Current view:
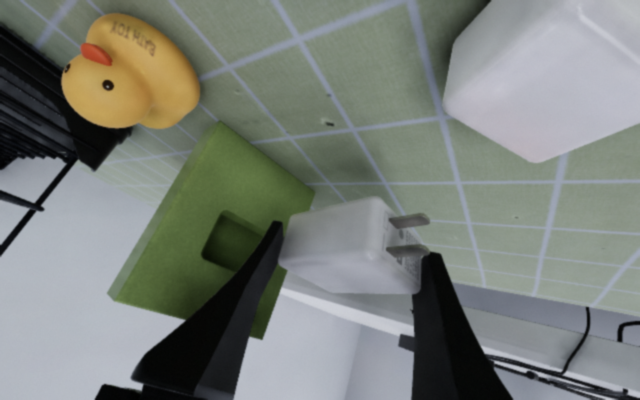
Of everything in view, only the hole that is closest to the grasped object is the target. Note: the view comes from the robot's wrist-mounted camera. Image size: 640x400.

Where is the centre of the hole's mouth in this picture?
[245, 248]

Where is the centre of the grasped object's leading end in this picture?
[310, 255]

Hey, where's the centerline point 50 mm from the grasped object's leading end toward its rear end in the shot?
[396, 247]

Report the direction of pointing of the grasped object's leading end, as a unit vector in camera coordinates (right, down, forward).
[-0.75, 0.19, 0.63]

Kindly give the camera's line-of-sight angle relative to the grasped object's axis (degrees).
47.2 degrees

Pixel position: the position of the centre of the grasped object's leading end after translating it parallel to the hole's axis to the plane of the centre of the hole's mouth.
[271, 251]

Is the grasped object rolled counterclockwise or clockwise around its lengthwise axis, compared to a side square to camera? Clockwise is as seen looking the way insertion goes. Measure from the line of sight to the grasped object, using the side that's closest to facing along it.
clockwise

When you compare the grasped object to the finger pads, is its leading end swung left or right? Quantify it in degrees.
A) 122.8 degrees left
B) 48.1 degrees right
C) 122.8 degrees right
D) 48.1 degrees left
D

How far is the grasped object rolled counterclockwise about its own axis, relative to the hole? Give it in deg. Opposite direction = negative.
-0.8

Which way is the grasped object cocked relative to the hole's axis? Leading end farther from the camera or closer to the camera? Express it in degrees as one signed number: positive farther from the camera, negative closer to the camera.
-5.1

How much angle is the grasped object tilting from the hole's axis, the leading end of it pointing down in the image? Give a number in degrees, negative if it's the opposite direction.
+7.5

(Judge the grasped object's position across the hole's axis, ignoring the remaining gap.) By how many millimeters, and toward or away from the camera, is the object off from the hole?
18.0 mm away from the camera.

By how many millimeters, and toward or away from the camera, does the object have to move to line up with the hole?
18.0 mm toward the camera.
